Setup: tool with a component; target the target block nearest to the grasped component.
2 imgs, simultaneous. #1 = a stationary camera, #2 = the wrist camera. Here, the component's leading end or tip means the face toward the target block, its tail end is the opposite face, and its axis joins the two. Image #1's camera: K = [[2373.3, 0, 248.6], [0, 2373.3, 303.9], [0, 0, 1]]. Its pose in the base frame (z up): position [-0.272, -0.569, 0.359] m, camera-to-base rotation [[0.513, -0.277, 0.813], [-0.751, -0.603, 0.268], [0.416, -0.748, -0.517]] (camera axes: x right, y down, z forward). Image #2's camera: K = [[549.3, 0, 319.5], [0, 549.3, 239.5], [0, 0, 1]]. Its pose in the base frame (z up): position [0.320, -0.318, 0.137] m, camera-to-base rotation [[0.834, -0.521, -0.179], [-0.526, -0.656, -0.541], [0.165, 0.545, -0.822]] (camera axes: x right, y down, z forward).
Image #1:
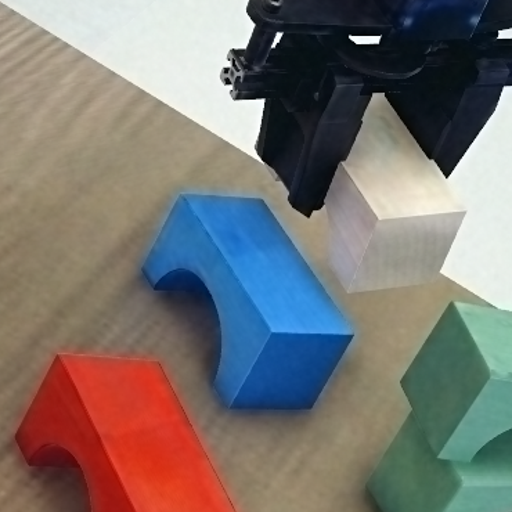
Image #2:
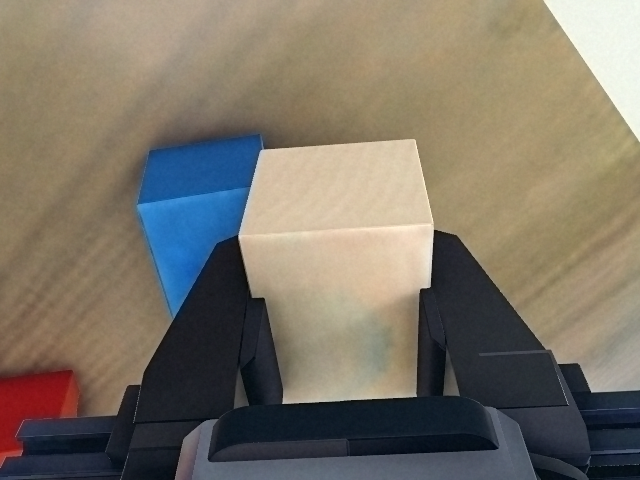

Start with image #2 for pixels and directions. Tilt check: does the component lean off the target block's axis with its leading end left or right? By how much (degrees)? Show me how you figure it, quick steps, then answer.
Leading end at (346, 264)
20 mm back along its center line: (348, 329)
If it were straight, that would be at (367, 324)
The difference has a component of 19.0 px left
At about 5.04 px/mm, that's 19.0 / 5.04 = 3.8 mm
Its tail end leans asin(3.8 / 20) = 11° that way, so its leading end points right
Answer: right, 11°
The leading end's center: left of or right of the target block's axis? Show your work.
Leading end at (346, 264), target block at (227, 297)
Gap along the axis ≈ 9.6 mm
Pushed straight on, it lands at (338, 241)
Its miss has a component of 118.6 px right
Scale that way ≈ 4.1 px/mm
Offset = 118.6 / 4.1 = 28.9 mm
Answer: right
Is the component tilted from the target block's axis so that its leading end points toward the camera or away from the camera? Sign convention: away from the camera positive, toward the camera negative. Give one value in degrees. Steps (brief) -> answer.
Leading end at (346, 264)
20 mm back along its center line: (348, 329)
If it were straight, that would be at (367, 324)
The difference has a component of 3.5 px away from the camera
At about 3.71 px/mm, that's 3.5 / 3.71 = 0.9 mm
Its tail end leans asin(0.9 / 20) = 3° that way, so its leading end points toward the camera
Answer: -3
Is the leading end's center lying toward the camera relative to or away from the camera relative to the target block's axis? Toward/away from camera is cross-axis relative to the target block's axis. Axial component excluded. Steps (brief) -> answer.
Image #2: leading end at (346, 264), target block at (227, 297)
Image #1: leading end at (343, 214), target block at (266, 261)
Let g be the gap along the axis, d the offset away from image #2's camera, and s the offset to the right in image #2
s ≈ 28.9 mm
In image #2 it looks -5.8 mm out along the axis: 0.63 g + 0.77 d - 0.13 s = -5.8
In image #1 it looks 22.4 mm out along the axis: 0.87 g - 0.35 d + 0.36 s = 22.4
Solving: g = 9.6 mm, d = -10.5 mm
Answer: toward
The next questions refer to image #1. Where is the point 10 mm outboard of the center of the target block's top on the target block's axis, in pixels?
(282, 234)
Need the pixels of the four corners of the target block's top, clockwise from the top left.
(178, 190), (263, 196), (357, 334), (270, 331)
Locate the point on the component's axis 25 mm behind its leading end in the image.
(371, 148)
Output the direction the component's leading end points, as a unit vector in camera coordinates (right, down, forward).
[-0.28, 0.71, 0.65]
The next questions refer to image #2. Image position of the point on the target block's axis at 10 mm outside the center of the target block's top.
(228, 324)
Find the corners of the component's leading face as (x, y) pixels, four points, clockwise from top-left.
(259, 148), (415, 137), (411, 352), (296, 357)
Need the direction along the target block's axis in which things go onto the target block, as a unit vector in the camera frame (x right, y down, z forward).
[-0.16, -0.55, 0.82]
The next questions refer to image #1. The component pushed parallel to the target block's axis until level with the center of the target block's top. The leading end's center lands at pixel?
(329, 240)
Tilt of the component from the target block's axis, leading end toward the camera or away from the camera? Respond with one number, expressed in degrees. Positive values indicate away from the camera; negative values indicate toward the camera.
10
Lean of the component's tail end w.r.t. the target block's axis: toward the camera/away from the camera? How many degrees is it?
toward, 10°
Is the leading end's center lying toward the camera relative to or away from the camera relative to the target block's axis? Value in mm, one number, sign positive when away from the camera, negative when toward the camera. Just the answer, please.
28.2
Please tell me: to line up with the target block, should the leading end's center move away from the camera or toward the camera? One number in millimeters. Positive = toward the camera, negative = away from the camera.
28.2
